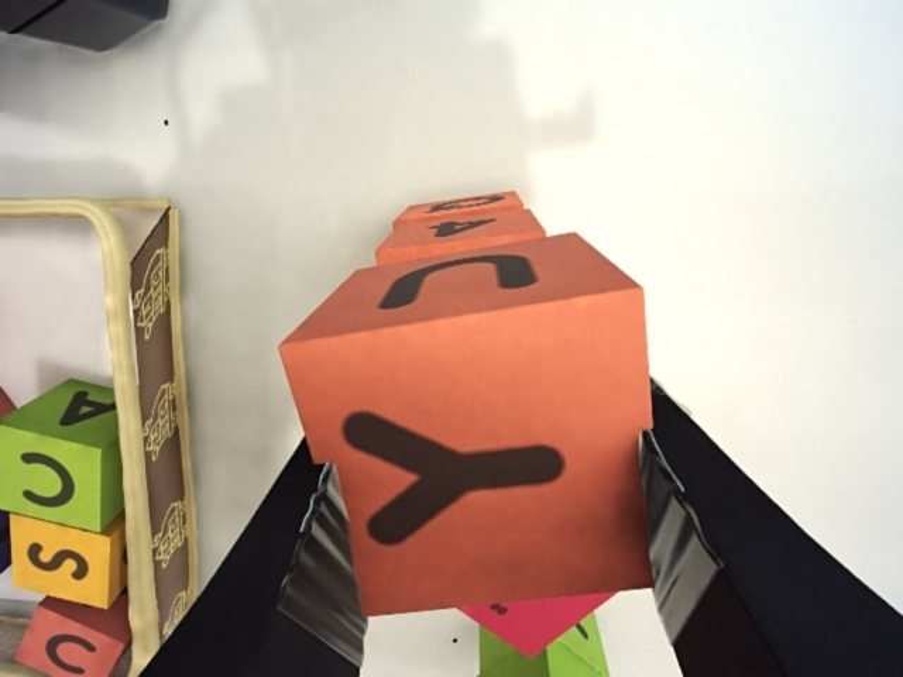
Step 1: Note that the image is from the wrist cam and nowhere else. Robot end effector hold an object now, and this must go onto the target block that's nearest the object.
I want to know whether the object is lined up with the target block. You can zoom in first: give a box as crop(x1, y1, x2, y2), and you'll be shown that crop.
crop(150, 40, 650, 540)
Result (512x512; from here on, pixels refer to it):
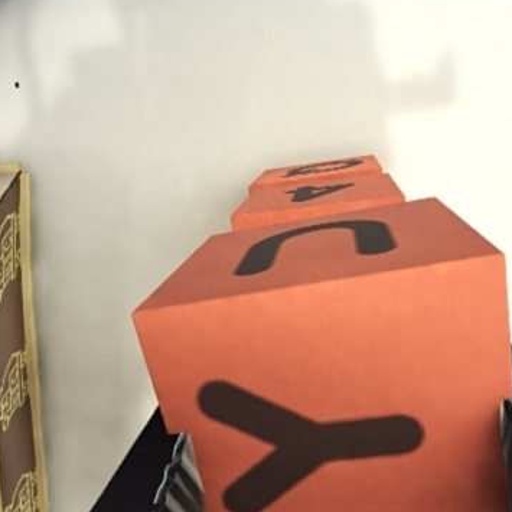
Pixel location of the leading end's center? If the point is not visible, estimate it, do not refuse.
(339, 321)
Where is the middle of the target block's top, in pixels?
(326, 289)
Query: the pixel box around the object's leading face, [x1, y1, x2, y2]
[210, 195, 457, 427]
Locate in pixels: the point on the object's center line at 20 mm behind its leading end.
(339, 358)
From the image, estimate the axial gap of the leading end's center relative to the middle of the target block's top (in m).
0.035 m
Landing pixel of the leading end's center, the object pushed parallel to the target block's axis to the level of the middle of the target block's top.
(338, 275)
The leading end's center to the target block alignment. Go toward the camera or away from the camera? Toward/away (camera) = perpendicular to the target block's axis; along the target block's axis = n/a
away
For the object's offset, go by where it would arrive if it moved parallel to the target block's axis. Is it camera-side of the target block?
Yes.
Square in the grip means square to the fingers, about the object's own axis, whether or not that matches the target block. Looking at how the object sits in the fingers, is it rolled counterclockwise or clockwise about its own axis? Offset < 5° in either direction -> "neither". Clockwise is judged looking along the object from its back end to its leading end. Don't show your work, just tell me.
neither
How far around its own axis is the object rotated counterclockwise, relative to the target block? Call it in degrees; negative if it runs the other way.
3.2
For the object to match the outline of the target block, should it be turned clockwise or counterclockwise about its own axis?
clockwise
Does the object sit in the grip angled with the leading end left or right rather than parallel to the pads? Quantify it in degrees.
left, 0.1°
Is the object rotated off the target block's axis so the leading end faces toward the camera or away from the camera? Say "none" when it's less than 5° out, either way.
none
